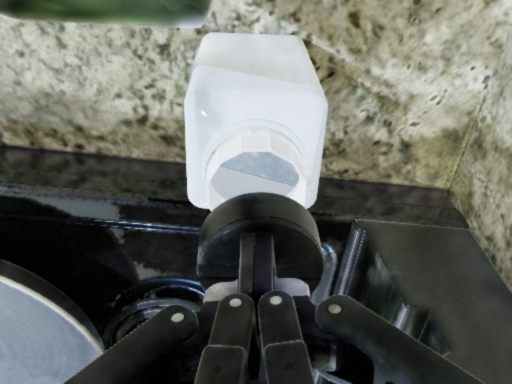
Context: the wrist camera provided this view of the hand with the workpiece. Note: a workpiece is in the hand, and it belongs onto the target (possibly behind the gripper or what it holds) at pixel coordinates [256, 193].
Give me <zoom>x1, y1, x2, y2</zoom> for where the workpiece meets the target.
<zoom>160, 80, 370, 290</zoom>
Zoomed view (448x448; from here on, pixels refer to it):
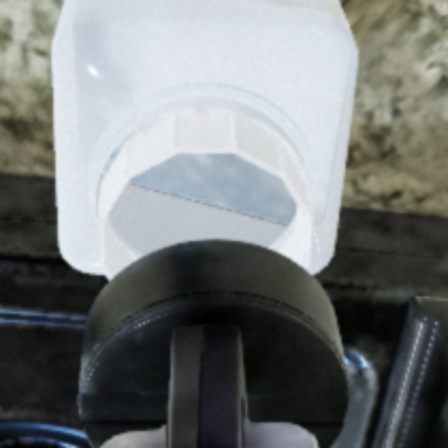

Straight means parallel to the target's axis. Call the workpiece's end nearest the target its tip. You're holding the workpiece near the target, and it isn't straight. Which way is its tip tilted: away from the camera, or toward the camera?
toward

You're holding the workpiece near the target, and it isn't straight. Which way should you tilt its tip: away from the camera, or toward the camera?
away

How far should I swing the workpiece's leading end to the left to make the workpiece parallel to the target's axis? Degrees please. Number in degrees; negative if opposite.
-1

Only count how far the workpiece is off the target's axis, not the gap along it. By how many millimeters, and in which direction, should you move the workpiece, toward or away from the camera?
14 mm toward the camera

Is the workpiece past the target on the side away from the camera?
Yes

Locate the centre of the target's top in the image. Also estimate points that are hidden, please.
(204, 243)

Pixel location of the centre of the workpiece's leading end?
(211, 340)

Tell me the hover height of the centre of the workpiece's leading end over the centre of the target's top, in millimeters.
17 mm

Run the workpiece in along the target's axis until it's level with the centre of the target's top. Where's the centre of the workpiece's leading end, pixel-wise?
(208, 295)
